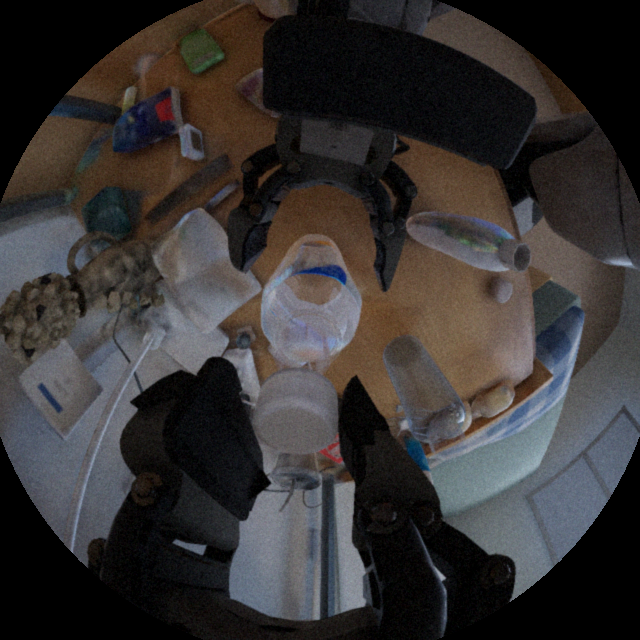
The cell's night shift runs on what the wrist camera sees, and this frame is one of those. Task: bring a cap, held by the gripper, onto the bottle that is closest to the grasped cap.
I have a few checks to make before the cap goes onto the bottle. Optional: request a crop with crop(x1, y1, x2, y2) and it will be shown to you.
crop(230, 300, 410, 480)
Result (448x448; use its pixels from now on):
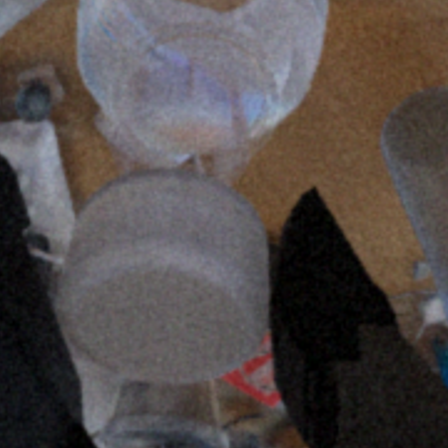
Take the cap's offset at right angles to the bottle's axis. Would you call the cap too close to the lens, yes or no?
No
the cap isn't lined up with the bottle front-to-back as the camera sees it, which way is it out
back, away from the camera
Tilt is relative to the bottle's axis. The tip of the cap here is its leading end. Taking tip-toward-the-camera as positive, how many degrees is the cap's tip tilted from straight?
-4 degrees
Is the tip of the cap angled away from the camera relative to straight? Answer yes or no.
yes
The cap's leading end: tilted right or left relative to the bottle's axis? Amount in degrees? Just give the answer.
1° right
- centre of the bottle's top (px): (178, 154)
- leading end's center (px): (170, 244)
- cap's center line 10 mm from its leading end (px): (165, 290)
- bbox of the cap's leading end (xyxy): [75, 165, 266, 308]
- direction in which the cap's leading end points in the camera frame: [0.00, -0.38, 0.92]
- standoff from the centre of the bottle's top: 15.6 mm
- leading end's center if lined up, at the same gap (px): (172, 216)
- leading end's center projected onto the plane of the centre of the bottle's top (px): (176, 181)
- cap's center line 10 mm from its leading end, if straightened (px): (165, 294)
